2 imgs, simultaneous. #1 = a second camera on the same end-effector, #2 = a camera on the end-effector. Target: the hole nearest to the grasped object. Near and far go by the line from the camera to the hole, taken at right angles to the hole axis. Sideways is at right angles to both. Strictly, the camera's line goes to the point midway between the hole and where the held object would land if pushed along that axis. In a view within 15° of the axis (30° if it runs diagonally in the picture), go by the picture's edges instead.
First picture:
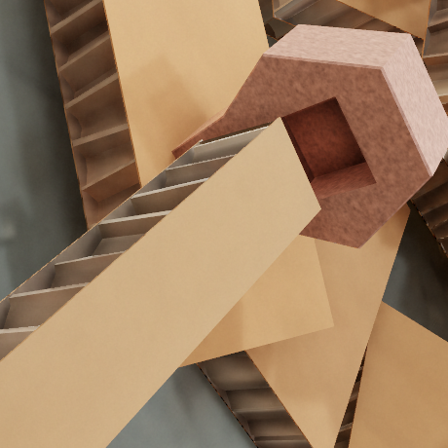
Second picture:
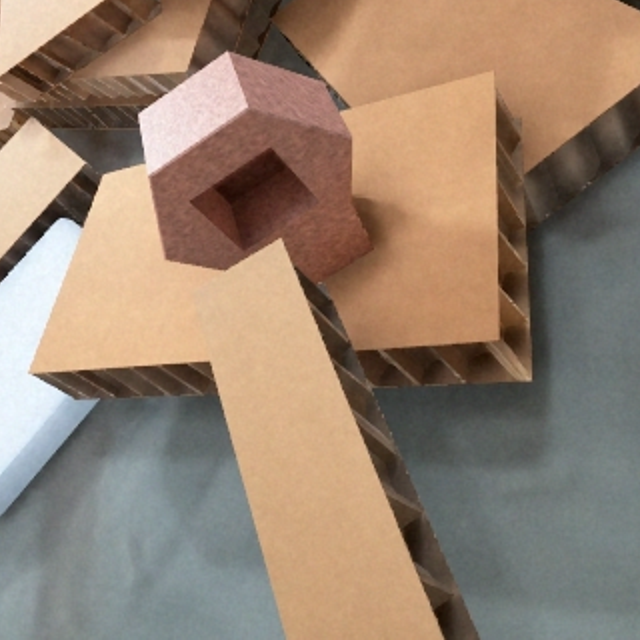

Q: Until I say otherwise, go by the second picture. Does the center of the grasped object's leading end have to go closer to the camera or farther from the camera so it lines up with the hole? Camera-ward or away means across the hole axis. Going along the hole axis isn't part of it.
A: Closer
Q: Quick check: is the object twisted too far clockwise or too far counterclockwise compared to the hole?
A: clockwise
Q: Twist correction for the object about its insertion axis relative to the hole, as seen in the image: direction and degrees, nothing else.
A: counterclockwise 3°
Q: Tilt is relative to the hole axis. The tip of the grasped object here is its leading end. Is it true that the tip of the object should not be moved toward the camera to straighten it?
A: Yes
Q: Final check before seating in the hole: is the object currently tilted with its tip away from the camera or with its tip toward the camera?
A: It is tilted with its tip 7° toward the camera.
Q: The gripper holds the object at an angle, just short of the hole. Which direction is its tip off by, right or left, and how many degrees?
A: Left, 3 degrees
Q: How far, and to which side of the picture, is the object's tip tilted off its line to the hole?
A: 3° to the left
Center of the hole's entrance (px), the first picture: x=312, y=155
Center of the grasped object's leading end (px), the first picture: x=258, y=173
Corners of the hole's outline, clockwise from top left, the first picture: x=251, y=129, x=335, y=96, x=376, y=183, x=291, y=207
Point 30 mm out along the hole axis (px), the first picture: x=271, y=204
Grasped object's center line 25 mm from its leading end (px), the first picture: x=207, y=221
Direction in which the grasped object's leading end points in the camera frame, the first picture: [0.63, -0.51, 0.59]
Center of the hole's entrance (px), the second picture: x=256, y=201
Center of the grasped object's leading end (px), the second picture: x=260, y=286
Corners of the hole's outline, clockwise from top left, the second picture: x=188, y=201, x=270, y=146, x=320, y=202, x=243, y=251
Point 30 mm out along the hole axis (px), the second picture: x=283, y=284
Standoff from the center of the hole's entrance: 24.1 mm
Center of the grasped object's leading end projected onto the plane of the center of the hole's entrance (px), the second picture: x=241, y=220
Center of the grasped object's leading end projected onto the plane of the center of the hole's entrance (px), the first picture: x=292, y=136
